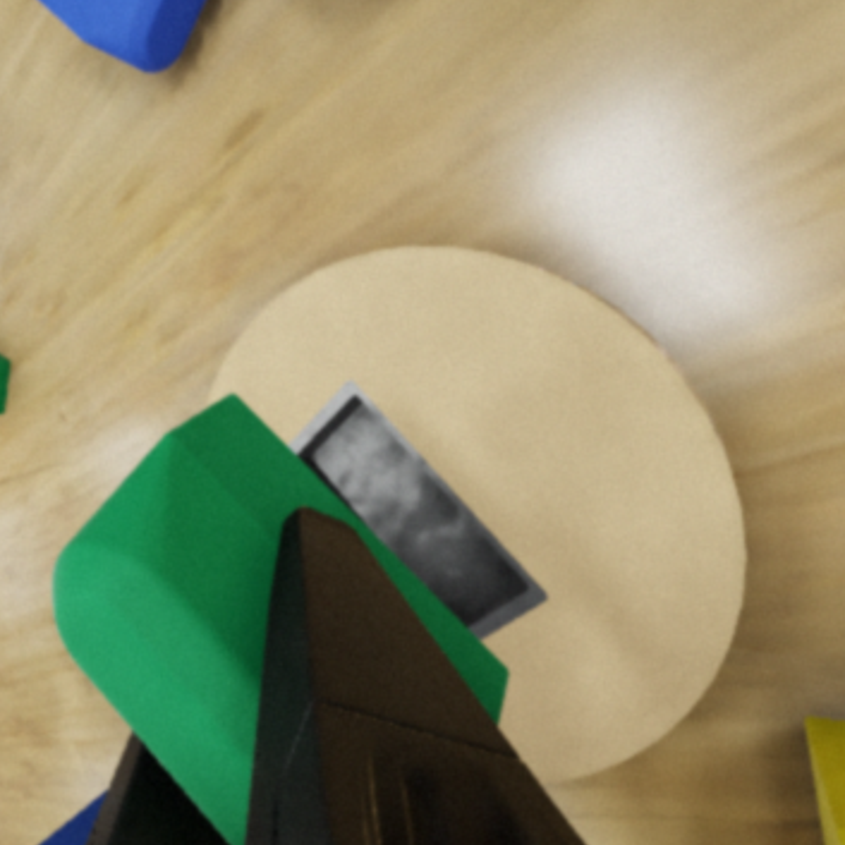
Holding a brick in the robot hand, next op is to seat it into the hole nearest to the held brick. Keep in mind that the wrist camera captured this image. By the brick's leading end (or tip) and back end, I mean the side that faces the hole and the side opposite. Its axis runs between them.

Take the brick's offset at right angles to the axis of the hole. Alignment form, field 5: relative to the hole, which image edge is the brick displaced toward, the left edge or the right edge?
Right edge
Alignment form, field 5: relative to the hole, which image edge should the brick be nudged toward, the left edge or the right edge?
Left edge
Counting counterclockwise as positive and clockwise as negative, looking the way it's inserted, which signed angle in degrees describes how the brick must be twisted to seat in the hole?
2°
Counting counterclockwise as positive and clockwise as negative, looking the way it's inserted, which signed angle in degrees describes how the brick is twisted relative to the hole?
-2°
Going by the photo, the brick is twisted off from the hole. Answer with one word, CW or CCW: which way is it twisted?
CW
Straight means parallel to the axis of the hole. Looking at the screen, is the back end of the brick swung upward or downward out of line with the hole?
downward
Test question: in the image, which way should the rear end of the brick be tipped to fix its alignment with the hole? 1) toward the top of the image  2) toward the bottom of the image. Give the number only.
1
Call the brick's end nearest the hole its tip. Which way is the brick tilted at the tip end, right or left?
Left
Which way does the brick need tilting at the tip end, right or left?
Right
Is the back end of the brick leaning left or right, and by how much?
Right, 5°
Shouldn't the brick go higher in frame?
No
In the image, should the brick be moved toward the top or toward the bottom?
Bottom
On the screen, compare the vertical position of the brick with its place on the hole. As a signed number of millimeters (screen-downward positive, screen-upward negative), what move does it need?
+10.4 mm
